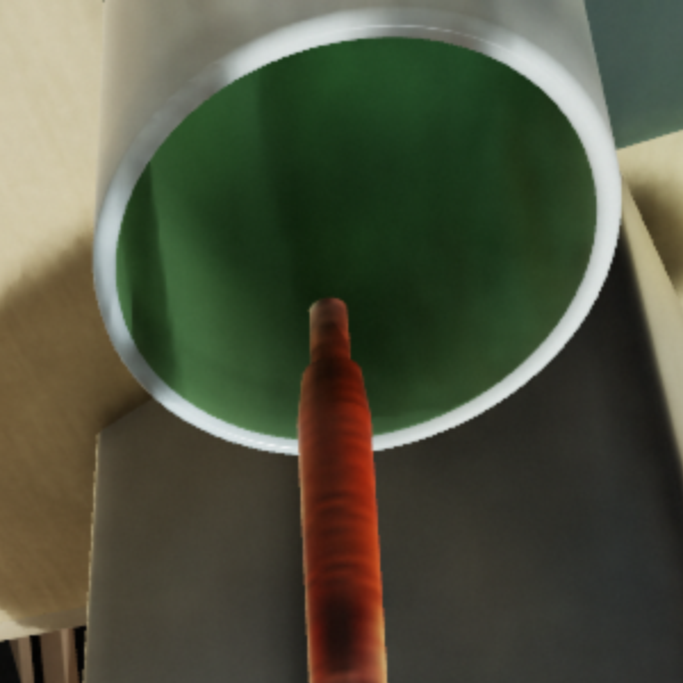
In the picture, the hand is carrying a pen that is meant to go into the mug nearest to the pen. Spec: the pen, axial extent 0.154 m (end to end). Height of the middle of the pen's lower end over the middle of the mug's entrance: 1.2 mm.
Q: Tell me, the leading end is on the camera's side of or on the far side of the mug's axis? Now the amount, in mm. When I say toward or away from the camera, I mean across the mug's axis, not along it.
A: 4 mm to the far side

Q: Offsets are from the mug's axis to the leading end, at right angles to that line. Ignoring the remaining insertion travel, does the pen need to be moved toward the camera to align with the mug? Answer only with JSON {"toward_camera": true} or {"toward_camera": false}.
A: {"toward_camera": true}

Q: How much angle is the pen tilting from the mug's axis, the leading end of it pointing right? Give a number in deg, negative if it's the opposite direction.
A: 1

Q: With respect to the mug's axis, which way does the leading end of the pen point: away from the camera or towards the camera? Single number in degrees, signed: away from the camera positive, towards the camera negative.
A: -8

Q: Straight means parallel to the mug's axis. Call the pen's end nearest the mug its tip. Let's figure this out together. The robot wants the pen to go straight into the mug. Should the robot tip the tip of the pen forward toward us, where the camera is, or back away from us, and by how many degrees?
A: Back away from us, 8 degrees.

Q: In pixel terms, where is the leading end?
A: (328, 309)

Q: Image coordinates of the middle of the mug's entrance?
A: (350, 282)

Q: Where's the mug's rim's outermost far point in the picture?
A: (360, 445)

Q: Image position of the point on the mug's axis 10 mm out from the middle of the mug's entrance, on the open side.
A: (354, 329)

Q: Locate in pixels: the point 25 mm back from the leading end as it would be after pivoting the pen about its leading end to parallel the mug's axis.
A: (336, 429)

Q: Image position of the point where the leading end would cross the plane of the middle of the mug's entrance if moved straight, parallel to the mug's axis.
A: (327, 304)

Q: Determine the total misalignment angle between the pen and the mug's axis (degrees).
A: 8
